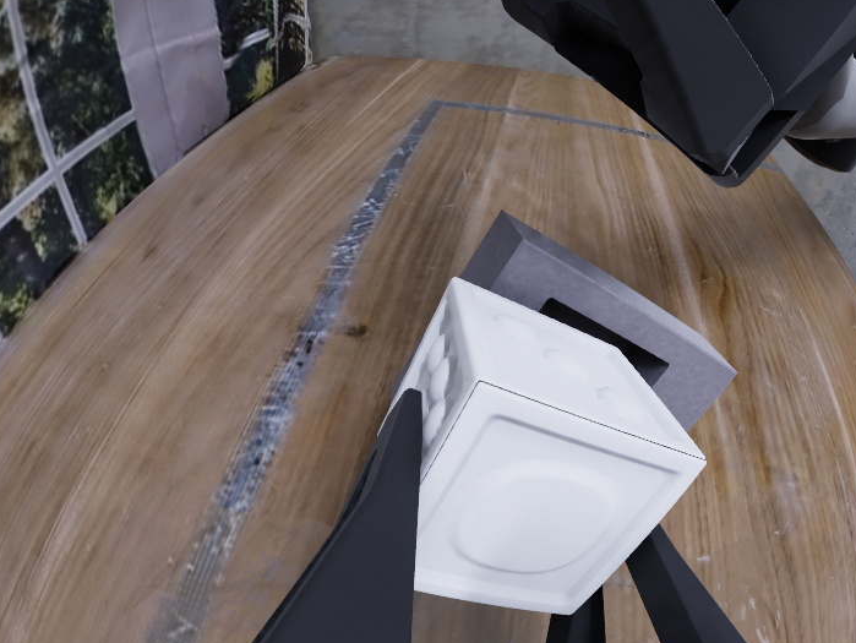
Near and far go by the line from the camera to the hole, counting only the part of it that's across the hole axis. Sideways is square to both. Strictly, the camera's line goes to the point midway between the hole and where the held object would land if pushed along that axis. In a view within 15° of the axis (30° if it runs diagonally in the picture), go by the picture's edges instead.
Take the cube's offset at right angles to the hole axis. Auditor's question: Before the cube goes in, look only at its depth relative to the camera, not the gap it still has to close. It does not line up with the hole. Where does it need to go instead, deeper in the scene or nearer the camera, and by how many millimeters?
Deeper in the scene, 20 mm
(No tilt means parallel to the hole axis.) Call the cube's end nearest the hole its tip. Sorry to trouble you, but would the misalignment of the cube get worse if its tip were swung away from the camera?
Yes
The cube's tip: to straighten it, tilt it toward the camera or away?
Toward, by 6°.
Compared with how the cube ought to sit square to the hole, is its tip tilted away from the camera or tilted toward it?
Away from the camera
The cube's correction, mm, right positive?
19 mm
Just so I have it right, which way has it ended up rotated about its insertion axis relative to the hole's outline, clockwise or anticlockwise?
Anticlockwise
